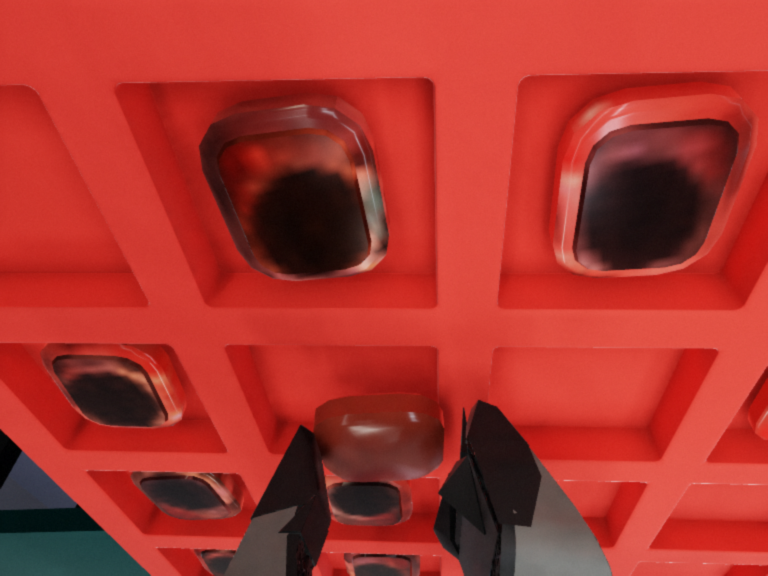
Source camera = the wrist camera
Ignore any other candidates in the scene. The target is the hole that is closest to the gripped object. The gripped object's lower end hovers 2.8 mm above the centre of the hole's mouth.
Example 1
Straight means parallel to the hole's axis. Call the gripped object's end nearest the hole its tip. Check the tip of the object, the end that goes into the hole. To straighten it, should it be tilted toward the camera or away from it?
Away from it

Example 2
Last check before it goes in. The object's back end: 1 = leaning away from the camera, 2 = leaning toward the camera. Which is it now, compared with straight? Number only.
1

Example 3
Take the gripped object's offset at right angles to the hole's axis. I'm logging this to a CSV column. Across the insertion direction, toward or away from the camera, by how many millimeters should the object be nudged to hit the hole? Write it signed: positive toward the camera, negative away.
1.9

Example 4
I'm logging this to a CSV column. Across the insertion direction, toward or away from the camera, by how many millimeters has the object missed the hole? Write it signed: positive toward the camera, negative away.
-1.9

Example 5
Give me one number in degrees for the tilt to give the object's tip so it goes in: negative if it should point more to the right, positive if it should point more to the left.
-4°

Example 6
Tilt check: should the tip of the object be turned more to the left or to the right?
right

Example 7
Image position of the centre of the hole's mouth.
[342, 408]

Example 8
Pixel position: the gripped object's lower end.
[380, 423]

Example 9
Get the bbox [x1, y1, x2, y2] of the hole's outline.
[222, 343, 441, 458]

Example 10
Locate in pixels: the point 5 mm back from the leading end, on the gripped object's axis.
[380, 441]

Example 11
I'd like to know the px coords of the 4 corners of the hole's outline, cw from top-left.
[222, 345], [441, 343], [439, 458], [268, 457]

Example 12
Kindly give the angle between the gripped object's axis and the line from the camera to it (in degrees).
64

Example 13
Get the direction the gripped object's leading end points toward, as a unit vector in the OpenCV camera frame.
[-0.02, -0.77, 0.64]

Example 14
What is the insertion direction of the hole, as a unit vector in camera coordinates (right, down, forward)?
[0.04, -0.69, 0.72]

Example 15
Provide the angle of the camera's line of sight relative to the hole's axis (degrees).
57

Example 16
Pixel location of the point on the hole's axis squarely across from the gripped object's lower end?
[341, 416]

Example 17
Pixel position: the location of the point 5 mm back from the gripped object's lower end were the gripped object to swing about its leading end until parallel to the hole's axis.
[379, 440]
